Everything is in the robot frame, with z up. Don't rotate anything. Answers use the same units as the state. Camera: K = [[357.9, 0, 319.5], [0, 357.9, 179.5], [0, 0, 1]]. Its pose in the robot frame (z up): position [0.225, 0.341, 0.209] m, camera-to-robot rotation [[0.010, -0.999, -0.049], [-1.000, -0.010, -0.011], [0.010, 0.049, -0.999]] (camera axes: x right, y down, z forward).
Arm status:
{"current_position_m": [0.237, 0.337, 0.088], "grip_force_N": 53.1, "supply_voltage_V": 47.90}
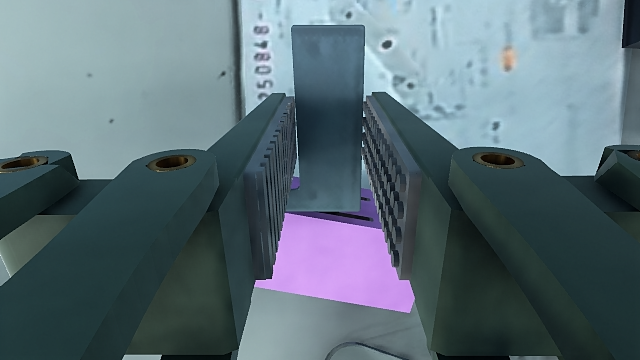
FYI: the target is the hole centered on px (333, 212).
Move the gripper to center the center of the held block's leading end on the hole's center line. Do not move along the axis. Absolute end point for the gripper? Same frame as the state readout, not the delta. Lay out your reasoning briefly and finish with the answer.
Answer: Now at [0.237, 0.337, 0.088]
Move by [0.002, -0.005, -0.007]
x: 0.237 + 0.002 = 0.239
y: 0.337 - 0.005 = 0.332
z: 0.088 - 0.007 = 0.081
Final answer: [0.239, 0.332, 0.081]

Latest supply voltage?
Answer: 47.90 V
